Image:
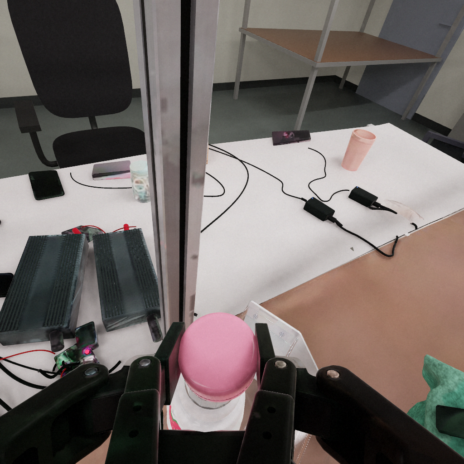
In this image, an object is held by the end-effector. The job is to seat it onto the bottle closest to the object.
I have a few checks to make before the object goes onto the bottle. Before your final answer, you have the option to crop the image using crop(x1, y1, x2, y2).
crop(140, 300, 290, 450)
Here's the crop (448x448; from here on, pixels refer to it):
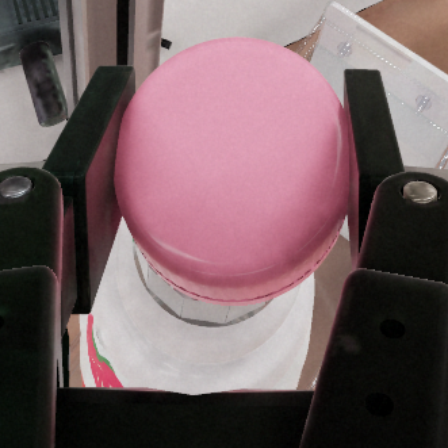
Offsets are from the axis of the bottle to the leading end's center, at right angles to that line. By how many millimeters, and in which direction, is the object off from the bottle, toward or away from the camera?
4.0 mm toward the camera
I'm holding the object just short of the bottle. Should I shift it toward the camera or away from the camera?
I should shift it away from the camera.
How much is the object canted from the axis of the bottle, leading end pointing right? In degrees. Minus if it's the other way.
7
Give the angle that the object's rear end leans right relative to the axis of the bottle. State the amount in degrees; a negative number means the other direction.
-7
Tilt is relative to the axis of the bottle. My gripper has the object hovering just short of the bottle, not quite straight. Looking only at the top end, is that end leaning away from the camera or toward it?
Toward the camera.
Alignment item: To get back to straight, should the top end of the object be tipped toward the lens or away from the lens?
The top end should be tipped 7° away from the lens.
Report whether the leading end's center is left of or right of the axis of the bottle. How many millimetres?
1.8 mm right
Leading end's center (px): (237, 176)
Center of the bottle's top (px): (219, 210)
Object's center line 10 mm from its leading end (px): (234, 158)
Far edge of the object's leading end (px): (260, 68)
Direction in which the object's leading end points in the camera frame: [0.01, 0.64, 0.77]
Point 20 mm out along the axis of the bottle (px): (228, 172)
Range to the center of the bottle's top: 19.4 cm
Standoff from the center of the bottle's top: 29.2 mm
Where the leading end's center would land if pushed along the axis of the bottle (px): (223, 233)
